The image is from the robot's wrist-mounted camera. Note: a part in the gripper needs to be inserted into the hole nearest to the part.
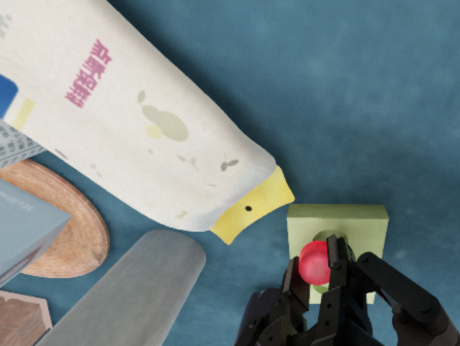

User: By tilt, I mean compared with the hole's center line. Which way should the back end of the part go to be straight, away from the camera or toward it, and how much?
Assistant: Away from the camera, 13.5 degrees.
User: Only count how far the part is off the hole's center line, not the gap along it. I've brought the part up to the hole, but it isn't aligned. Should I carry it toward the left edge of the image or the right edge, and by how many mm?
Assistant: The right edge, 10.3 mm
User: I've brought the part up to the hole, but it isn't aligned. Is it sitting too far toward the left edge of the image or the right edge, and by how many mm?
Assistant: The left edge, 10.3 mm
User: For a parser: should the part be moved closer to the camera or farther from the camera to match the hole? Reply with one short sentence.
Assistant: It should be moved farther from the camera.
